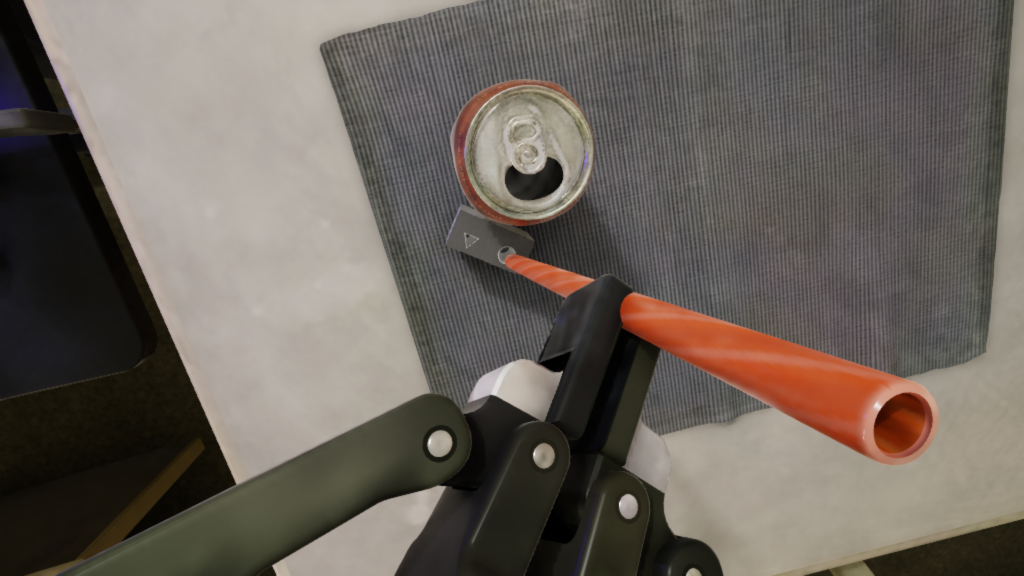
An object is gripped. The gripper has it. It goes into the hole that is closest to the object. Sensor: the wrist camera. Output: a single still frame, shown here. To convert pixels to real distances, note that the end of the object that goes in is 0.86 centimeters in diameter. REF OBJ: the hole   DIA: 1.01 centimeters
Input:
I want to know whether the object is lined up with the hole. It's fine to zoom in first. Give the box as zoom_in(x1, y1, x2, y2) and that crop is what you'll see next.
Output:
zoom_in(450, 190, 550, 290)
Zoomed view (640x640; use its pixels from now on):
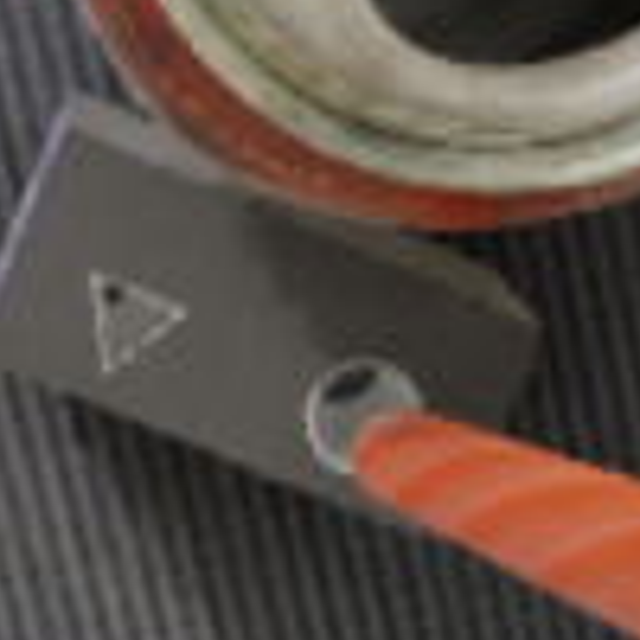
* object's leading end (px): x=399, y=456
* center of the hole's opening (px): x=364, y=418
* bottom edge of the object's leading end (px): x=400, y=505
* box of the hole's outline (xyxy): [311, 366, 417, 469]
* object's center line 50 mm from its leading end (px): x=514, y=504
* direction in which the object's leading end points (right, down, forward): [-0.16, -0.12, 0.98]
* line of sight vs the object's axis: 10°
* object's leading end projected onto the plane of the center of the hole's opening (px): x=374, y=402
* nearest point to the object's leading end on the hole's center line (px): x=388, y=473

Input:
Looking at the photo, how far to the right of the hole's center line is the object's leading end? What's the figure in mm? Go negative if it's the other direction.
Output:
1

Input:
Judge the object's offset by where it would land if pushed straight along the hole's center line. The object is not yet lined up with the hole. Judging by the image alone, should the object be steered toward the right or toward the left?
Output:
Toward the left

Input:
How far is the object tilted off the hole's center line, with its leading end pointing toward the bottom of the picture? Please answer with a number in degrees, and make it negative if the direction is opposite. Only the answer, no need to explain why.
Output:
8

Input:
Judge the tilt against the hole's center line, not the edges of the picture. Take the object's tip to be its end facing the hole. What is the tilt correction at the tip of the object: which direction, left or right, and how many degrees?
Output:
Right, 4°

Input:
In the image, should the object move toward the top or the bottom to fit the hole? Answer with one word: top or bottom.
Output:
bottom

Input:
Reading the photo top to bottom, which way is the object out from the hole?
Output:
Toward the top
